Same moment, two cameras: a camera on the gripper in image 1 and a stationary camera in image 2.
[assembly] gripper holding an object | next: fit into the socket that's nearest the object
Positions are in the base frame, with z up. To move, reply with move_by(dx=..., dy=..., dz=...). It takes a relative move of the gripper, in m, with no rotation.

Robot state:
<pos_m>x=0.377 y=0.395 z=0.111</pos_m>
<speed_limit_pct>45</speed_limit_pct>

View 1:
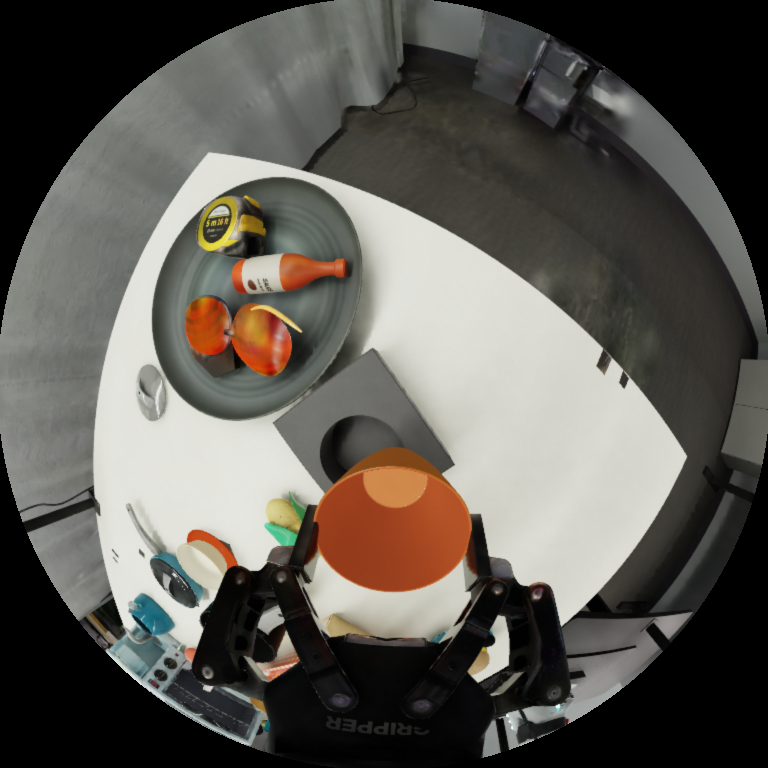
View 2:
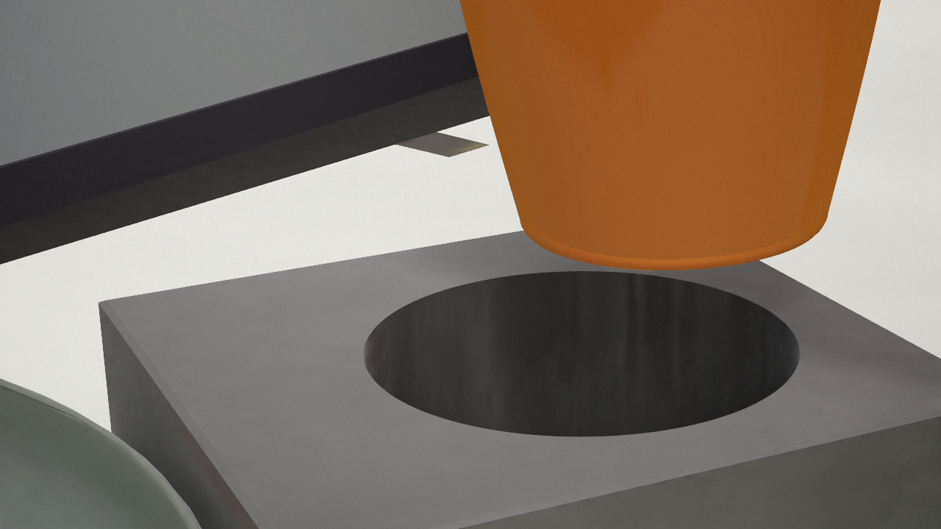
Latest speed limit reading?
45%
